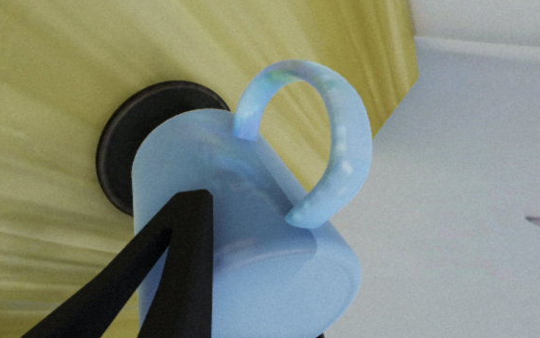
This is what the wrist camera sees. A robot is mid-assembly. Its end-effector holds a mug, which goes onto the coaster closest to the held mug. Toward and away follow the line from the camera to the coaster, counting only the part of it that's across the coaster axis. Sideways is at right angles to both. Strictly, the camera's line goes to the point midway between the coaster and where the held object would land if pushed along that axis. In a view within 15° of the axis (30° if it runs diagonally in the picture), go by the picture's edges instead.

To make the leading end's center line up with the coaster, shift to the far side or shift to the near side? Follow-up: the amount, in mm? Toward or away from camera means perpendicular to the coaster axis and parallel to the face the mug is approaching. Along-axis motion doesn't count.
13.7 mm to the far side
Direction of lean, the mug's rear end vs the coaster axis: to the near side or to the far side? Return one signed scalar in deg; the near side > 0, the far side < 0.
8
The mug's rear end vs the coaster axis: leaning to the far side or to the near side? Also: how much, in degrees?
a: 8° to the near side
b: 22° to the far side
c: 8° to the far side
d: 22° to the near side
a
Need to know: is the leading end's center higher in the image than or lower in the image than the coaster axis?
Higher
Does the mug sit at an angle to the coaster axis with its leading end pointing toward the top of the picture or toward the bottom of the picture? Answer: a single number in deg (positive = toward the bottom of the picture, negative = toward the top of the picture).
-17
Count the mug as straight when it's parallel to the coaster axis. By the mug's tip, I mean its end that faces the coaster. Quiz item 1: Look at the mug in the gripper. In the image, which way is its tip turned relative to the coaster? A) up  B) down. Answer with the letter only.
A
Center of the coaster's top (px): (177, 158)
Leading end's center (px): (203, 172)
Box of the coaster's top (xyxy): [96, 81, 236, 221]
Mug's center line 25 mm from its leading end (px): (213, 199)
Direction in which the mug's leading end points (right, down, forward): [-0.28, -0.58, 0.77]
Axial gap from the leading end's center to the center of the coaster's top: 45.7 mm
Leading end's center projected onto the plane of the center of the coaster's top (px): (170, 142)
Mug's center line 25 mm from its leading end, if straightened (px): (227, 193)
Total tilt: 18°
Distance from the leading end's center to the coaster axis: 14.6 mm
